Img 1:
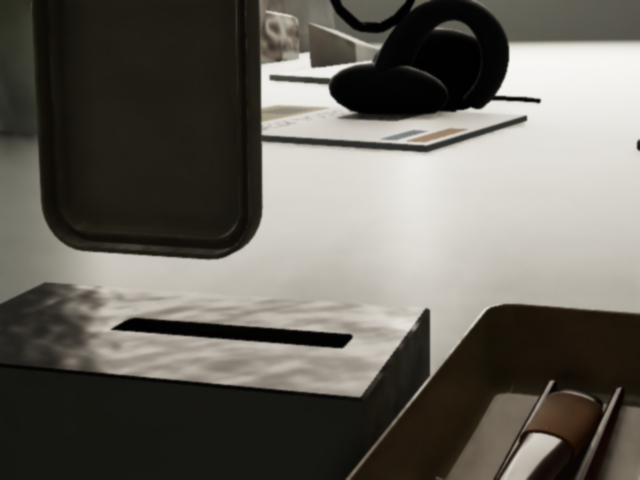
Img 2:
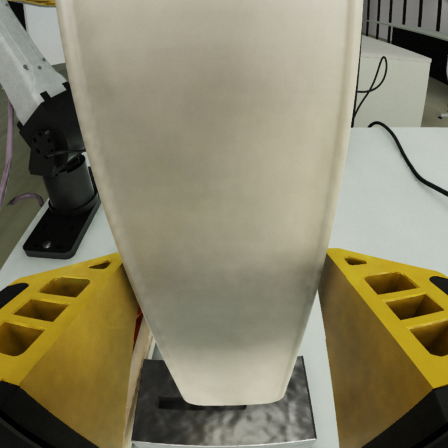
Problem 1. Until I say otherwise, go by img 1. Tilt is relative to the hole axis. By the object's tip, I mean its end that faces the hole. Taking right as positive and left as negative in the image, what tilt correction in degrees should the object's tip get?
2°
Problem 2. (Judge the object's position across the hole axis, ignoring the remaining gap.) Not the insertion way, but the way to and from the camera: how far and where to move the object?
12.6 mm closer to the camera
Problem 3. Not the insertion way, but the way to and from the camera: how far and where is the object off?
12.6 mm too far from the camera
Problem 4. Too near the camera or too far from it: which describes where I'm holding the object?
Too far from it.
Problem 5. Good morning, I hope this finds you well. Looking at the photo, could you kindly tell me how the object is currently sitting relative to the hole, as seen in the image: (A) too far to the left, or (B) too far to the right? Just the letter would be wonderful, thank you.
A
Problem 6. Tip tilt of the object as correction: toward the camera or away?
As correction, the tip should be tilted 3° away from the camera.
